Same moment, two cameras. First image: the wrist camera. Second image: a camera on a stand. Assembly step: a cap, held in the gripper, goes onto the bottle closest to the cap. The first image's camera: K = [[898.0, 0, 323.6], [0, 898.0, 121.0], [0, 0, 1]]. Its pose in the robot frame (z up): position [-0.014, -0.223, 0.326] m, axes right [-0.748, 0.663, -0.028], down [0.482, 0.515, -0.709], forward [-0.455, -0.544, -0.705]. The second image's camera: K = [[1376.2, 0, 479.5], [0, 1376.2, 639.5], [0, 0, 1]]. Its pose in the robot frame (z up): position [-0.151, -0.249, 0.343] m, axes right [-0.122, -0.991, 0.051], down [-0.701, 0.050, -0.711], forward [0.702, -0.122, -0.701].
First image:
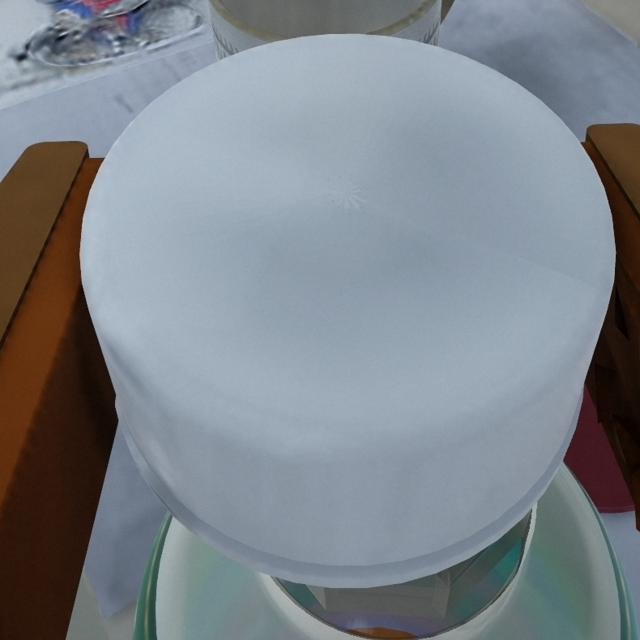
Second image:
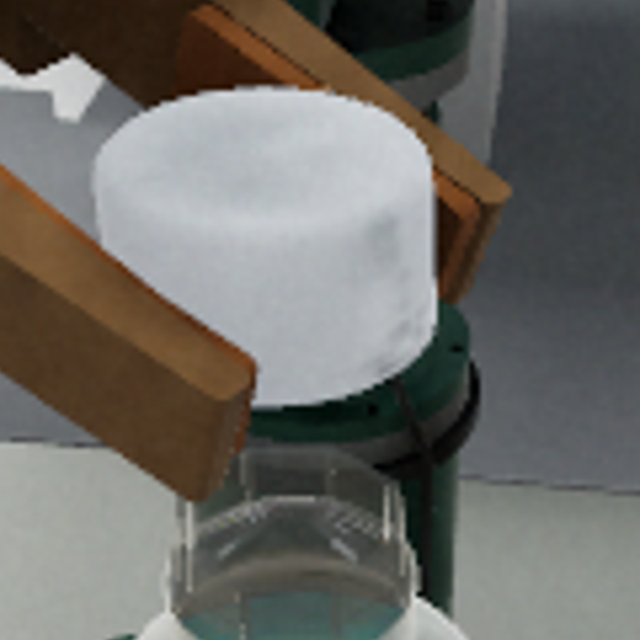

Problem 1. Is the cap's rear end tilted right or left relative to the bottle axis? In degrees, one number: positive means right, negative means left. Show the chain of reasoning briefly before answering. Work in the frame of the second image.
Lower end at (275, 315)
10 mm back along its center line: (268, 217)
If it were straight, that would be at (269, 217)
The difference has a component of 1.2 px left
At about 11.29 px/mm, that's 1.2 / 11.29 = 0.1 mm
Its rear end leans asin(0.1 / 10) = 1° that way, so its lower end points right
Answer: -1

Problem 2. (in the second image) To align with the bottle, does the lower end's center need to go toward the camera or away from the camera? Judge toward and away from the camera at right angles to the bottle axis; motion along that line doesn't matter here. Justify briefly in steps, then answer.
The second image: lower end at (275, 315), bottle at (288, 513)
The first image: lower end at (346, 347), bottle at (389, 438)
Let g be the gap along the axis, d the offset away from the second image's camera, and s the offset to the right in the second image
s ≈ -0.1 mm
In the second image it looks 18.6 mm out along the axis: 0.77 g + 0.63 d = 18.6
In the first image it looks 5.5 mm out along the axis: 0.44 g - 0.67 d + 0.6 s = 5.5
Solving: g = 20.1 mm, d = 4.9 mm
Answer: toward

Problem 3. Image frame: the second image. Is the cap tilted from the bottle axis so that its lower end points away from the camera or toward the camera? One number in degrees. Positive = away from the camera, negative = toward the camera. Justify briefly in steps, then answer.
If it were straight, the cap would be seen about 59° from end-on
It's seen about 59° from end-on
Its rear end leans 59 - 59 = 0°
Answer: 0

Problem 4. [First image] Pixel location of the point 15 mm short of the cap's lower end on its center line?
(345, 205)

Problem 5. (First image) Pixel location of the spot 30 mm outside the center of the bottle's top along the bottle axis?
(400, 215)

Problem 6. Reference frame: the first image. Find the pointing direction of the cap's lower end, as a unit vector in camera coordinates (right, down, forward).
[0.02, 0.70, 0.71]

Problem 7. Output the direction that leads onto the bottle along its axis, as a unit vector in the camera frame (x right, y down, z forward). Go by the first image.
[0.03, 0.71, 0.71]

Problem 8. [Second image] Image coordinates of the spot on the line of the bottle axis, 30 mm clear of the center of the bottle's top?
(272, 246)

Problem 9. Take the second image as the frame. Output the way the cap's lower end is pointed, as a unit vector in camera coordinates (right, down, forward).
[-0.04, 0.71, 0.70]

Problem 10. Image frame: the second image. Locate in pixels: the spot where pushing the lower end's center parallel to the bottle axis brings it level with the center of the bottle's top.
(286, 484)

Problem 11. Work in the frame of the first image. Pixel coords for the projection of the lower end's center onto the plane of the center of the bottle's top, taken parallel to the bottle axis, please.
(348, 476)

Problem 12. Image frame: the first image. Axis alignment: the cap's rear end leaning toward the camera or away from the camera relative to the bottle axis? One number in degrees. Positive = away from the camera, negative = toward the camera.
0
